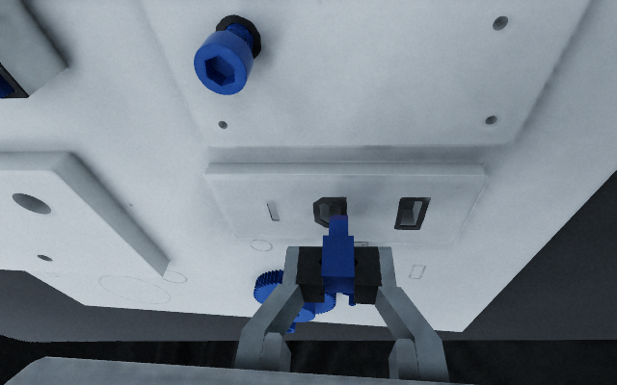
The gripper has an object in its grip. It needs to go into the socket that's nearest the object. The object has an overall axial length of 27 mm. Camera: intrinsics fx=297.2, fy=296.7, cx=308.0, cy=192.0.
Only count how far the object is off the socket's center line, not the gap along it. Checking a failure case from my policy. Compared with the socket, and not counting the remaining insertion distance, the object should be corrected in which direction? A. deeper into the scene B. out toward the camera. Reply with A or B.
A
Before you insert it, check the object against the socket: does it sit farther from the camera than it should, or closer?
Closer
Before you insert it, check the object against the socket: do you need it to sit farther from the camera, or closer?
Farther
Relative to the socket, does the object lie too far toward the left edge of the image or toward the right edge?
It lies too far toward the right edge.
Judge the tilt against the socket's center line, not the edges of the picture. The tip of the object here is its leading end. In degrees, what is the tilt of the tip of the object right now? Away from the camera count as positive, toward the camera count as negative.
-7°
